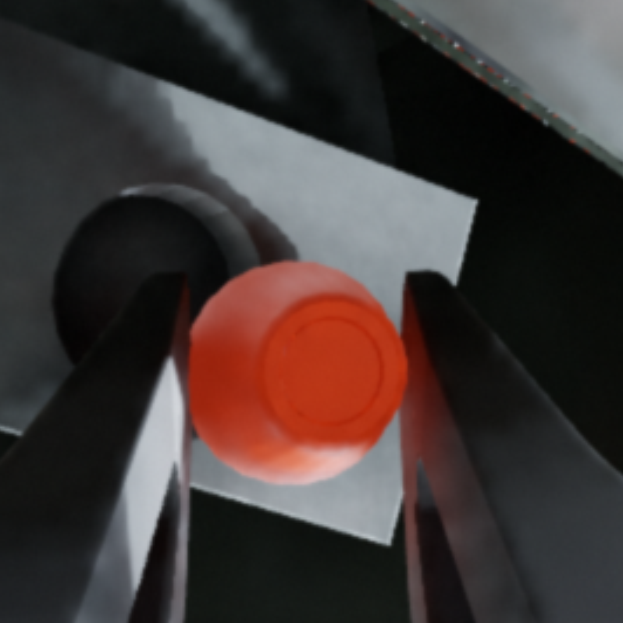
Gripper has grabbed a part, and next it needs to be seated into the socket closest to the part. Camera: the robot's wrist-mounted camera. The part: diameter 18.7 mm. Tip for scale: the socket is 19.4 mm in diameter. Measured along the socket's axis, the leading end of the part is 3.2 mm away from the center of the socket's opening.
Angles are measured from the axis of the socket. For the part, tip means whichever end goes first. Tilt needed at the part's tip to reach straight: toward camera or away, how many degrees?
Toward, 14.9°
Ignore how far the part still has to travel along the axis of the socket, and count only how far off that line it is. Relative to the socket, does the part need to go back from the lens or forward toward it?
Forward toward the lens, 10.5 mm.
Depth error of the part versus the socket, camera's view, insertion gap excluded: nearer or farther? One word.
farther
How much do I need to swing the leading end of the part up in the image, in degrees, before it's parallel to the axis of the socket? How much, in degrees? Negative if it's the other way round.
1.5
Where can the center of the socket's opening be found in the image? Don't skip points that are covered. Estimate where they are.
(161, 293)
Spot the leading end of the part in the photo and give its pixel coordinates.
(287, 370)
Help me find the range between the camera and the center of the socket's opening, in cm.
12.4 cm
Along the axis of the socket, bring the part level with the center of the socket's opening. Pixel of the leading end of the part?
(275, 370)
